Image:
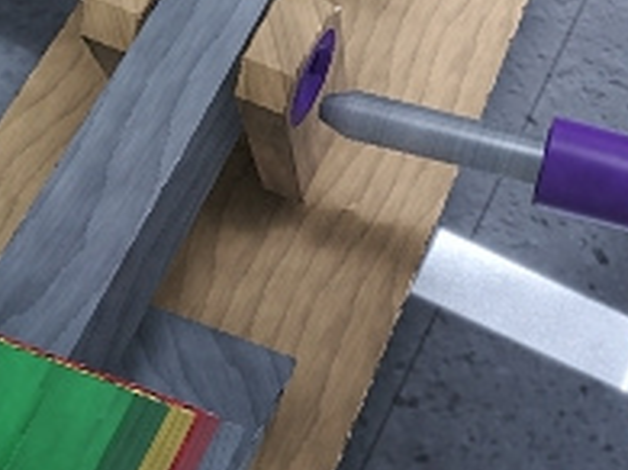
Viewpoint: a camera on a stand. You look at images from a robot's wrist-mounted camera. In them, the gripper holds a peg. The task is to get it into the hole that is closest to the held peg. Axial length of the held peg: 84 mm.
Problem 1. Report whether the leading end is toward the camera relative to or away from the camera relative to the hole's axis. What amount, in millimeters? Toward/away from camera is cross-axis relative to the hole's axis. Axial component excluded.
Hard to tell from this view: somewhere between 6.0 mm toward and 4.0 mm away. I'd look again from closer, or from another side.

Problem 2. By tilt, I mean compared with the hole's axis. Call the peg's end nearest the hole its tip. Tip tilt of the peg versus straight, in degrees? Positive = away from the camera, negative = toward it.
+4.2°

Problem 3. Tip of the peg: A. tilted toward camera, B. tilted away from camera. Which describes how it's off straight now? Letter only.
B

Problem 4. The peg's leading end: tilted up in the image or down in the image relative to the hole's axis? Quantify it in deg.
down, 8.0°

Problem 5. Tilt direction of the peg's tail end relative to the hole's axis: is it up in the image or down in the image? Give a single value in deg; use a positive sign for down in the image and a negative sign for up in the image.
-8.0

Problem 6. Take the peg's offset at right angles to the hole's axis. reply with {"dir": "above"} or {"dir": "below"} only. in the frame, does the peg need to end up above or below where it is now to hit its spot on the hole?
{"dir": "above"}

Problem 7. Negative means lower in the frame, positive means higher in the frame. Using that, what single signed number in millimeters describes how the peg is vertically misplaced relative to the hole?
-3.8 mm

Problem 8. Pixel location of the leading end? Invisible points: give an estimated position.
(322, 107)

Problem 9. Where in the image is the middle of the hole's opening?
(312, 77)

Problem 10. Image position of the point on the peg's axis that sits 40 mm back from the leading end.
(565, 167)

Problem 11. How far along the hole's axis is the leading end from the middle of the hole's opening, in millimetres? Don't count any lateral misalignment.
3.4 mm

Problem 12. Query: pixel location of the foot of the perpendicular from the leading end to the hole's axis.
(332, 85)

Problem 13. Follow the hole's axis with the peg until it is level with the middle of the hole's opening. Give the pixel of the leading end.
(301, 98)

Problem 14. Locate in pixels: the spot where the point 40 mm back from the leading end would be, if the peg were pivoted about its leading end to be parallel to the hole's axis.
(553, 199)

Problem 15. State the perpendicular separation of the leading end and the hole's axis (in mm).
3.9 mm
